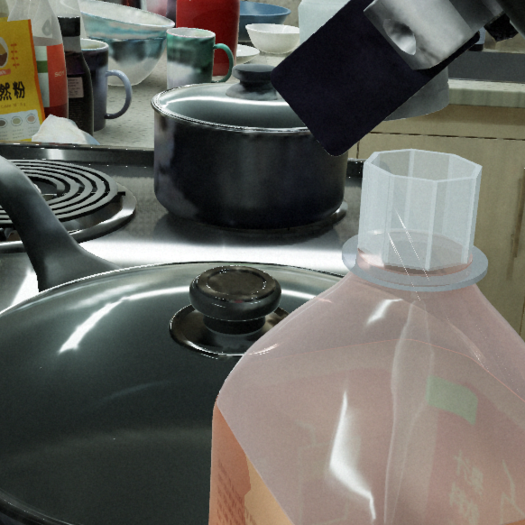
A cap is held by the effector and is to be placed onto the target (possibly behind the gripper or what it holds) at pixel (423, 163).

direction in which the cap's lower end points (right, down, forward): [0.04, 0.95, 0.31]
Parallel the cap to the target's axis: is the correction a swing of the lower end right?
no
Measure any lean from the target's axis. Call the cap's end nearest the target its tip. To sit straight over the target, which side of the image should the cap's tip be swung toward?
Left
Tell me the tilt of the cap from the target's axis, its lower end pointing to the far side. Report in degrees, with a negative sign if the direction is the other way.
0
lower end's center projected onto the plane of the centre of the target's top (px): [371, 160]
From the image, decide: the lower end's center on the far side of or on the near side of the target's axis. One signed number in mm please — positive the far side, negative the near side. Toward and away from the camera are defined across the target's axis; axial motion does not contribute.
-1
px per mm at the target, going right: 4.5
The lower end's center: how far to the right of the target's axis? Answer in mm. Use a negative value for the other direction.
-11
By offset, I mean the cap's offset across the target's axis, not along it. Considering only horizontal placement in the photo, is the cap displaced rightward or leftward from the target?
It's displaced leftward.
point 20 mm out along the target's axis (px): [432, 73]
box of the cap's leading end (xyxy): [303, 92, 449, 123]
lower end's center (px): [376, 107]
